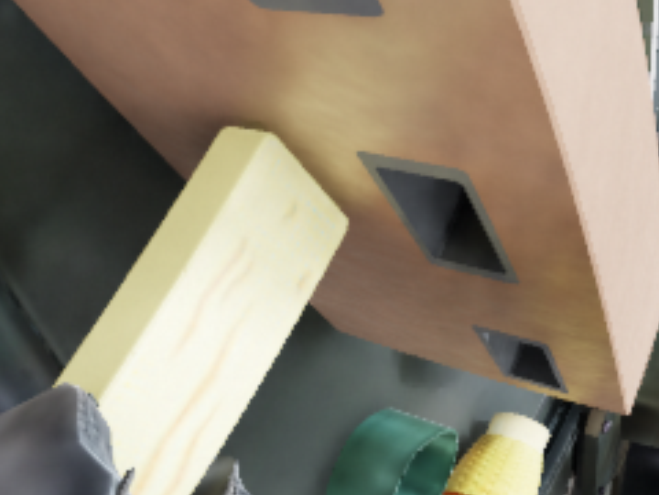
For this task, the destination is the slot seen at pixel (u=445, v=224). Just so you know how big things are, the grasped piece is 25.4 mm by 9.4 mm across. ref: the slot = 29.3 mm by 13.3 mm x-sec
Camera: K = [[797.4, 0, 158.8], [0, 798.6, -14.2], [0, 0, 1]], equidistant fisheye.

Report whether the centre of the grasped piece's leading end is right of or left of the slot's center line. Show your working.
Leading end at [291, 173], slot at [445, 224]
Gap along the axis ≈ 1.5 mm
Pushed straight in, it lands at [296, 165]
Its miss has a component of 161.4 px left
Scale that way ≈ 6.75 px/mm
Offset = 161.4 / 6.75 = 23.9 mm
=> left
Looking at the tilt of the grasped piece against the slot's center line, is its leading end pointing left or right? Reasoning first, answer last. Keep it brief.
Leading end at [291, 173]
30 mm back along its center line: [187, 347]
If it were straight, that would be at [192, 351]
The difference has a component of 6.5 px left
At about 7.14 px/mm, that's 6.5 / 7.14 = 0.9 mm
Its back end leans asin(0.9 / 30) = 2° that way, so its leading end points right
=> right
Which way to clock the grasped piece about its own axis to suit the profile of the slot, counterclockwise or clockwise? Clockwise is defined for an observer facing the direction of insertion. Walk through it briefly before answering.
Across its leading end, its midline runs from [269, 169] to [315, 178]
Matched to the slot, that would run from [267, 167] to [316, 180]
So it's rolled about 6° counterclockwise
=> clockwise
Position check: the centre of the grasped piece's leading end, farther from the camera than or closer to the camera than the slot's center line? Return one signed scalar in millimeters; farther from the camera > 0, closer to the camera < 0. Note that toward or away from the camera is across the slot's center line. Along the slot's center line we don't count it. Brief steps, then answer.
Leading end at [291, 173], slot at [445, 224]
Gap along the axis ≈ 1.5 mm
Pushed straight in, it lands at [296, 165]
Its miss has a component of 8.0 px farther from the camera
Scale that way ≈ 2.39 px/mm
Offset = 8.0 / 2.39 = 3.3 mm
=> 3.3
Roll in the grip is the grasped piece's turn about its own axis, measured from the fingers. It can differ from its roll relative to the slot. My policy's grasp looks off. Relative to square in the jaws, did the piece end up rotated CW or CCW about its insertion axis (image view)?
CCW
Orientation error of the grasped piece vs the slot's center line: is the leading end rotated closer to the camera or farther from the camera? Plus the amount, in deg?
0°
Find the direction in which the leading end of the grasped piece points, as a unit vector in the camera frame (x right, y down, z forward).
[0.53, -0.73, 0.43]
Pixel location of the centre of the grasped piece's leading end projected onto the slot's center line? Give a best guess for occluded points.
[441, 234]
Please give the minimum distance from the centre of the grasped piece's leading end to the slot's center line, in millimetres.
24.1 mm
